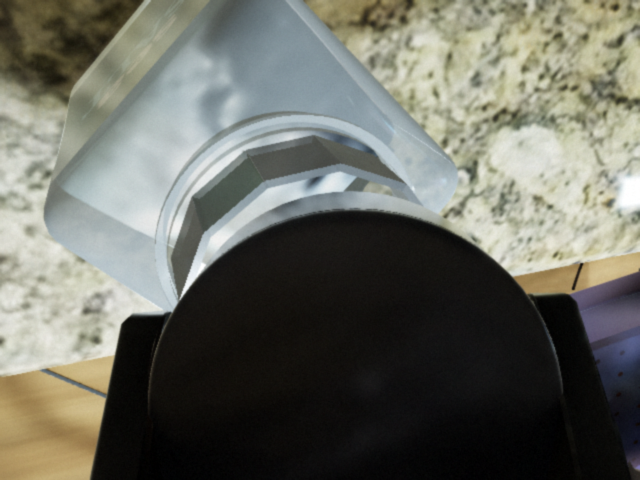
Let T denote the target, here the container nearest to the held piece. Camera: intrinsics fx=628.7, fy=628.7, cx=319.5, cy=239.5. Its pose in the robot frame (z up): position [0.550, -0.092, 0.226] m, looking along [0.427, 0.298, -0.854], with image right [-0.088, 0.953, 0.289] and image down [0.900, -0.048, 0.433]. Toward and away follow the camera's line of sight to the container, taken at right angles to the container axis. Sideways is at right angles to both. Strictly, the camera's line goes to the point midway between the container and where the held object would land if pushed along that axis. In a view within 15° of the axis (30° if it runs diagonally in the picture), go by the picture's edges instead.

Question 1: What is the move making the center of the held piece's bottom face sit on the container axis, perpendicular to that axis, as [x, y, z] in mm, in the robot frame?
[-3.7, -0.6, 0.0]
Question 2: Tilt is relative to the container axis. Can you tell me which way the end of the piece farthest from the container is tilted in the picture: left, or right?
Left
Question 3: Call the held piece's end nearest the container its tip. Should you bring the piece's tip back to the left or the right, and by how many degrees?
The left, 9°
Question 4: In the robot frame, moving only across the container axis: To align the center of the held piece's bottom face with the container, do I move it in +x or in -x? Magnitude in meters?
-x, 0.0037 m
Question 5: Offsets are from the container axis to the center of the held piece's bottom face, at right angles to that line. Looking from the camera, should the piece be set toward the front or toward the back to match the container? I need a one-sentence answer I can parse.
It should be set toward the front.
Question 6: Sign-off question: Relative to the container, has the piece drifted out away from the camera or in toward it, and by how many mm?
Out away from the camera, 3.5 mm
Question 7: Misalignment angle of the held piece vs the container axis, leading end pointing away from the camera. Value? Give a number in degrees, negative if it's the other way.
22
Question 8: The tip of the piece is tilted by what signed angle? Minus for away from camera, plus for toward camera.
-22°
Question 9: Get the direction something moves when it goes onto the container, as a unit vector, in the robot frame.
[0.00, 0.00, -1.00]
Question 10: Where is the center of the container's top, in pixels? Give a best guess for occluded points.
[320, 295]
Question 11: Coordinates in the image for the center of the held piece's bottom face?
[349, 362]
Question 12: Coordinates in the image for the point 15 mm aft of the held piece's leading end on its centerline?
[352, 404]
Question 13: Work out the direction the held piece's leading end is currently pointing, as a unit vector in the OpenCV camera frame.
[0.01, -0.19, 0.98]
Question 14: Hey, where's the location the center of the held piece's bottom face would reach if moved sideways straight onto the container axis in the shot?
[348, 344]
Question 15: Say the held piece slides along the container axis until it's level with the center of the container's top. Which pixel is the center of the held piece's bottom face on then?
[322, 313]
